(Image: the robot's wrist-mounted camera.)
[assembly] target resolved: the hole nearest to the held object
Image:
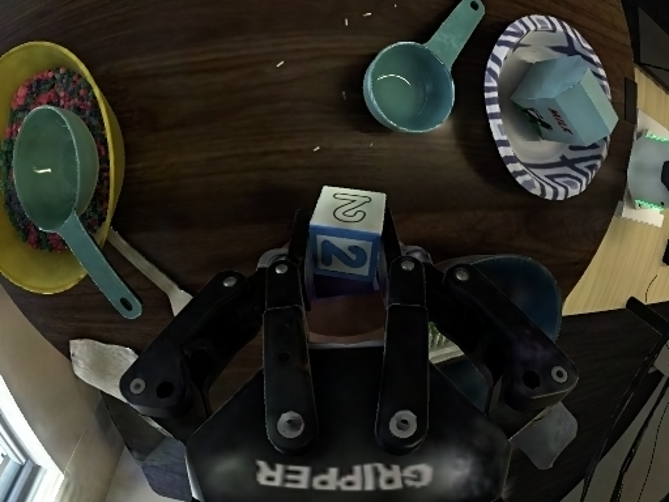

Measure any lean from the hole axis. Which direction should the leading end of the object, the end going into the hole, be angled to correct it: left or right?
right
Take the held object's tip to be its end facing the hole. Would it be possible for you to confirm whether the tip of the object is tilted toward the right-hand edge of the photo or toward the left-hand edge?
It is tilted toward the left-hand edge.
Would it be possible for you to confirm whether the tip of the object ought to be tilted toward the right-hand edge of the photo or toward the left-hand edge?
It ought to be tilted toward the right-hand edge.
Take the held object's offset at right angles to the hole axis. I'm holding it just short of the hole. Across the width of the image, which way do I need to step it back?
To the left.
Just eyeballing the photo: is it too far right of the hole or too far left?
It's too far right.
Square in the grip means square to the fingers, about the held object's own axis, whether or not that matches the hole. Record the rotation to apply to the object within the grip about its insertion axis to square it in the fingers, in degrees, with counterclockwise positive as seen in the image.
+10°
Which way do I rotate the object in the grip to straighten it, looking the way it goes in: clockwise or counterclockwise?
counterclockwise
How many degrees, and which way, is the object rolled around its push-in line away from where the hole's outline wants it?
19° clockwise.
